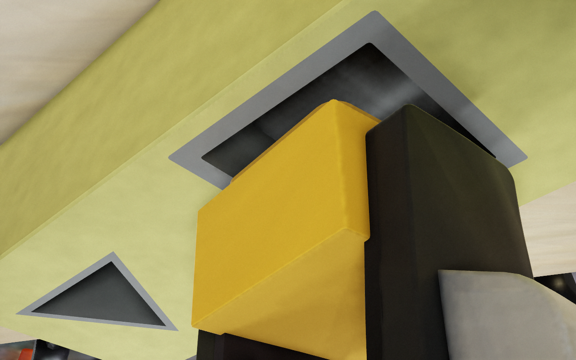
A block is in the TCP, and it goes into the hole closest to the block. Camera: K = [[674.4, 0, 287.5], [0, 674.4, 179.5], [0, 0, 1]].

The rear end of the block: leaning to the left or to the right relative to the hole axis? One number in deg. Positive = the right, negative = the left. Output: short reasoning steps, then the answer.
Leading end at (340, 173)
20 mm back along its center line: (350, 289)
If it were straight, that would be at (351, 287)
The difference has a component of 0.8 px to the left
At about 7.25 px/mm, that's 0.8 / 7.25 = 0.1 mm
Its rear end leans asin(0.1 / 20) = 0° that way
Answer: 0
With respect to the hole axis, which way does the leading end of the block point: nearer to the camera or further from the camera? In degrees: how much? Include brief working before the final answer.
If it were straight, the block would be seen about 52° from end-on
It's seen about 54° from end-on
Its rear end leans 54 - 52 = 2° further from the camera, so its leading end points nearer to the camera
Answer: nearer, 2°
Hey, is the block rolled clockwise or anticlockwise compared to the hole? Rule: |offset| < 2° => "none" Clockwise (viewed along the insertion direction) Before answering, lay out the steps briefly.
Across its leading end, its midline runs from (272, 142) to (399, 201)
Matched to the hole, that would run from (282, 135) to (390, 207)
So it's rolled about 9° anticlockwise
Answer: anticlockwise
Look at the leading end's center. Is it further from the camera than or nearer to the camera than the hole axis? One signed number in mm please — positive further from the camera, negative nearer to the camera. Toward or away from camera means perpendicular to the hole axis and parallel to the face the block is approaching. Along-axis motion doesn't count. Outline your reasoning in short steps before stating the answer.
Leading end at (340, 173), hole at (350, 157)
Gap along the axis ≈ 1.2 mm
Pushed straight in, it lands at (339, 167)
Its miss has a component of 8.9 px further from the camera
Scale that way ≈ 4.06 px/mm
Offset = 8.9 / 4.06 = 2.2 mm
Answer: 2.2
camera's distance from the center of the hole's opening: 10.5 cm
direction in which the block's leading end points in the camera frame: [-0.03, -0.81, 0.59]
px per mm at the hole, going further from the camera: 4.1
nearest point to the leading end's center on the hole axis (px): (350, 163)
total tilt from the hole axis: 2°
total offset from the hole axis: 2.8 mm
